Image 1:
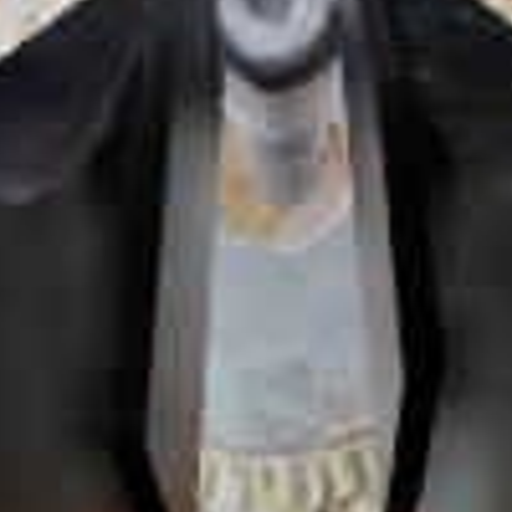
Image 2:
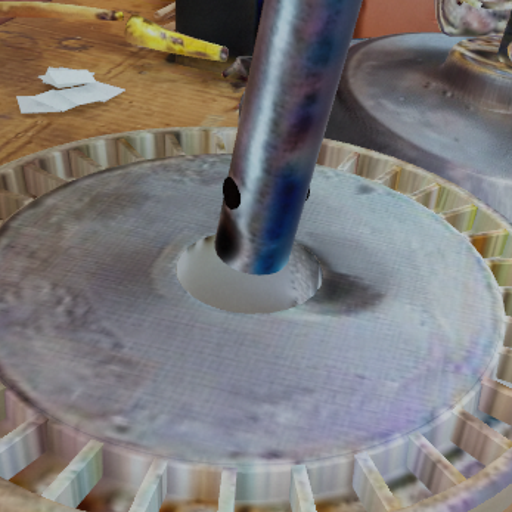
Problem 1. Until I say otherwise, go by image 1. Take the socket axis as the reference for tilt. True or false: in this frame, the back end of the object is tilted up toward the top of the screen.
True
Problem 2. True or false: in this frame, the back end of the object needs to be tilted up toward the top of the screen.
False
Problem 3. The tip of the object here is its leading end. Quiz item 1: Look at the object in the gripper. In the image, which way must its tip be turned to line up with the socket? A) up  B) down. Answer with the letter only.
A
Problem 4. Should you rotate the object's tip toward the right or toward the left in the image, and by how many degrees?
Toward the left, 7°
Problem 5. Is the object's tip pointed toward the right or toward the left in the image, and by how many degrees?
Toward the right, 7°
